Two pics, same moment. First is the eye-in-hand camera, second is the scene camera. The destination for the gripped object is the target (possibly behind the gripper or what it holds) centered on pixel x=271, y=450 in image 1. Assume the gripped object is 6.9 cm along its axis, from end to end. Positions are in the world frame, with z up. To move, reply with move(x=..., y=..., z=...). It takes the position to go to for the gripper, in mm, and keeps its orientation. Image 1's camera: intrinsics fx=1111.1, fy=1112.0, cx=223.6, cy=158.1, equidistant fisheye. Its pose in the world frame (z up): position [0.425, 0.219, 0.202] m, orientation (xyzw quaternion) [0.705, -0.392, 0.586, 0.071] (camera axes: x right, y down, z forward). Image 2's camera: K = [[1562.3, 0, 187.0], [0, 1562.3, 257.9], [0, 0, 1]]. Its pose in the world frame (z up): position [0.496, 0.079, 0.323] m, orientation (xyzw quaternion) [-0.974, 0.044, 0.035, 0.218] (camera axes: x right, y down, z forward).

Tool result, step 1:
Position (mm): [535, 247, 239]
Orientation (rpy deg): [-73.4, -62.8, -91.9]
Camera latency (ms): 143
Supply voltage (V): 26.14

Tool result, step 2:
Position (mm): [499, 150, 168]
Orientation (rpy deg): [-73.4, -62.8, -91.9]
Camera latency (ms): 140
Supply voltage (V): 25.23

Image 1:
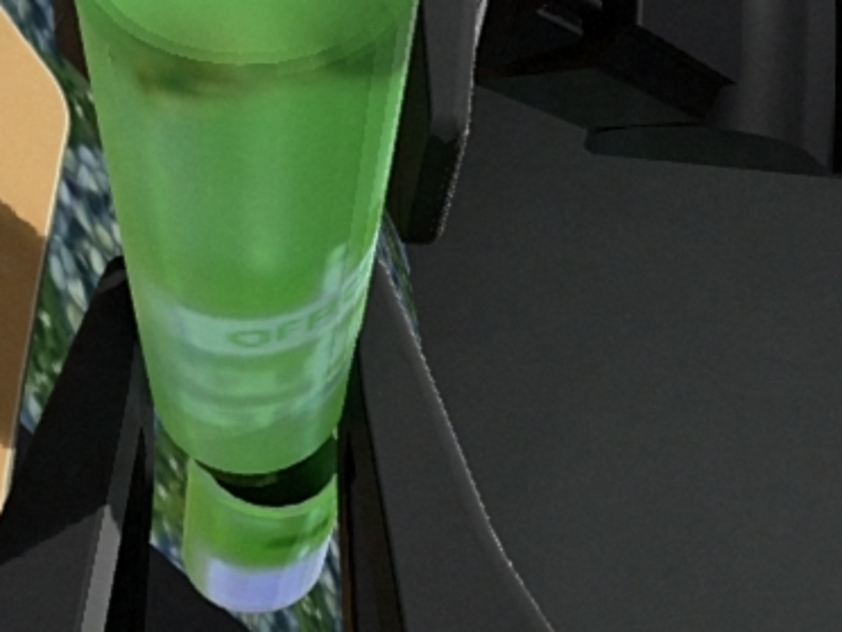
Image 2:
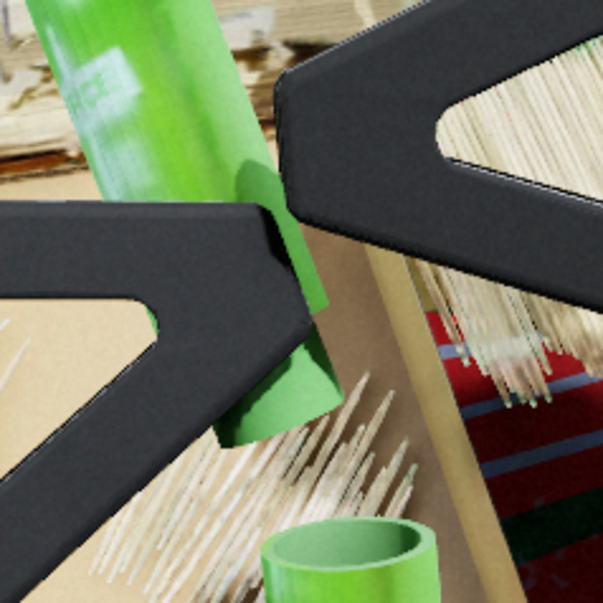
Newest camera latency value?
140 ms
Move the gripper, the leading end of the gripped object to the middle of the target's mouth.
move(x=505, y=137, z=164)
